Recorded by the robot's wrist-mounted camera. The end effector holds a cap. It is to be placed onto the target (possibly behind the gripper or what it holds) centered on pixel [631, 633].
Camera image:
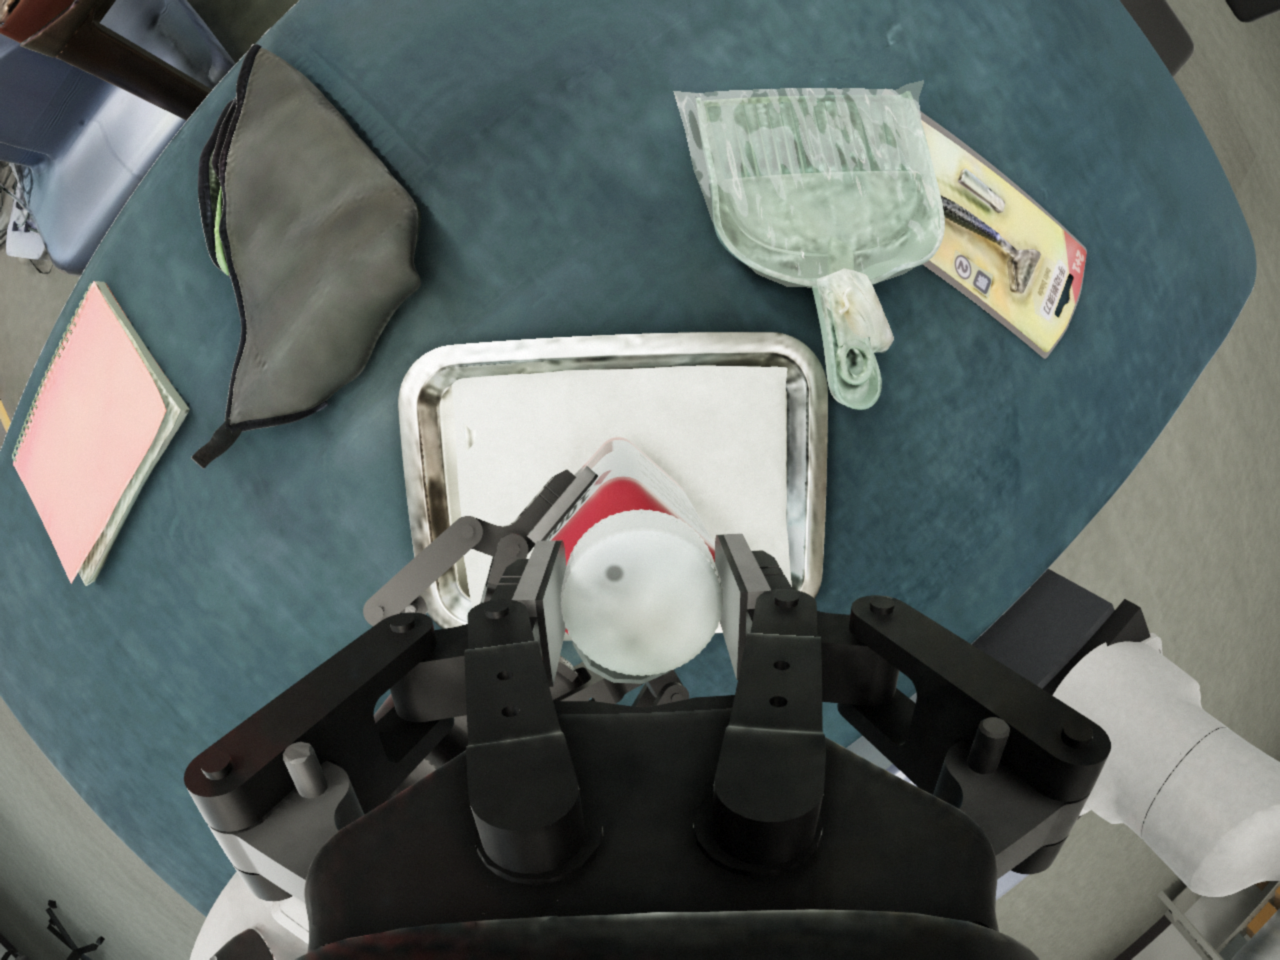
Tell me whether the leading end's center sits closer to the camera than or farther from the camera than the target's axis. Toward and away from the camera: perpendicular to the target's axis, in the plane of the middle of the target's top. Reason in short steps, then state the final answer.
Leading end at (640, 580), target at (631, 633)
Gap along the axis ≈ 5.5 mm
Pushed straight on, it lands at (639, 573)
Its miss has a component of 58.4 px closer to the camera
Scale that way ≈ 3.19 px/mm
Offset = 58.4 / 3.19 = 18.3 mm
Answer: Closer

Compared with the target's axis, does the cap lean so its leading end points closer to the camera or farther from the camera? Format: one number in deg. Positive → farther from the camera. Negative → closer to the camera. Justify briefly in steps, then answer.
If it were straight, the cap would be seen about 21° from end-on
It's seen about 22° from end-on
Its tail end leans 22 - 21 = 1° farther from the camera, so its leading end points closer to the camera
Answer: -1

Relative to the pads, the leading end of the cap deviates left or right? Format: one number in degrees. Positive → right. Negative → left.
-1

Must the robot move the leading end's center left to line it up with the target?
Yes

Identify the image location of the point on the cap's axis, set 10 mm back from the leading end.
(641, 595)

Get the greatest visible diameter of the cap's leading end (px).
150

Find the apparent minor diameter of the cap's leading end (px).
138

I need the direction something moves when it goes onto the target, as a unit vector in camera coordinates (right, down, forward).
[-0.04, -0.20, 0.98]

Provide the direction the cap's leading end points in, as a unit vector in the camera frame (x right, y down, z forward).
[-0.03, -0.21, 0.98]

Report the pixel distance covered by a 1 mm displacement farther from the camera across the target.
3.0

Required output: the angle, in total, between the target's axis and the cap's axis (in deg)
1
